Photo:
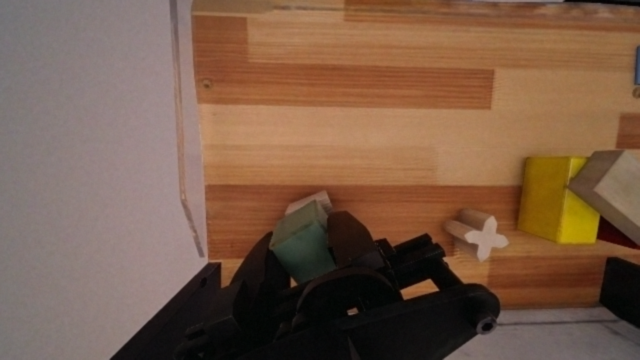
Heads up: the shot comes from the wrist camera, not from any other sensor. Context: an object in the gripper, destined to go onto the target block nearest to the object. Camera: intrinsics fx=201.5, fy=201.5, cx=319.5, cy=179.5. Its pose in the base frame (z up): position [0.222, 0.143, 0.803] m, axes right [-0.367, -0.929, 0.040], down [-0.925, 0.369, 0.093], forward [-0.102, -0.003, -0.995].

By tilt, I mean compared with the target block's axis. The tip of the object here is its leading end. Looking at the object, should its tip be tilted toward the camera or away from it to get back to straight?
away
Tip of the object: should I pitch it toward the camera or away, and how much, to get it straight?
Away, 9°
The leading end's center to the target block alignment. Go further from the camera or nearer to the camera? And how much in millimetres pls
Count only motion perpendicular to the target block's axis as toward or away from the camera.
Nearer, 1 mm
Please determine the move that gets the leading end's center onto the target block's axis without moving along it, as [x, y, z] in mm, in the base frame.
[-0.7, -3.5, 0.0]
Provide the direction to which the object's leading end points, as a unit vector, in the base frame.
[0.14, -0.05, -0.99]
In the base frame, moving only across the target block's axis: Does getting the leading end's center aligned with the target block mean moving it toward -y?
Yes
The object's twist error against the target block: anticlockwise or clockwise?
The twist error is anticlockwise.
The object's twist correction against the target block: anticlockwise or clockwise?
The twist correction is clockwise.
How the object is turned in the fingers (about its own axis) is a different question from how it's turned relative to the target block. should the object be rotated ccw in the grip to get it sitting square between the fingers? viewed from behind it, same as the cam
no
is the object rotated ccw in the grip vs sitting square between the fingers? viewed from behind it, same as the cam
yes
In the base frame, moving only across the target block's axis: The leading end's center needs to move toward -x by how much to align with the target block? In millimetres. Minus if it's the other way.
1
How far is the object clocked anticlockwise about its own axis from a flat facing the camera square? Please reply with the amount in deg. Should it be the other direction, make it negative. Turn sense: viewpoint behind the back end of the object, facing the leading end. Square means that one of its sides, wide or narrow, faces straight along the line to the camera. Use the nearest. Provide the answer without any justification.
33
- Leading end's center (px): [309, 228]
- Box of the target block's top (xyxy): [283, 196, 344, 254]
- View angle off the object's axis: 28 deg
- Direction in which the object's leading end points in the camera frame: [-0.05, -0.24, 0.97]
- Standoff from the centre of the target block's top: 3 mm
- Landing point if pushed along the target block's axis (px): [309, 226]
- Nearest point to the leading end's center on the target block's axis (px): [314, 227]
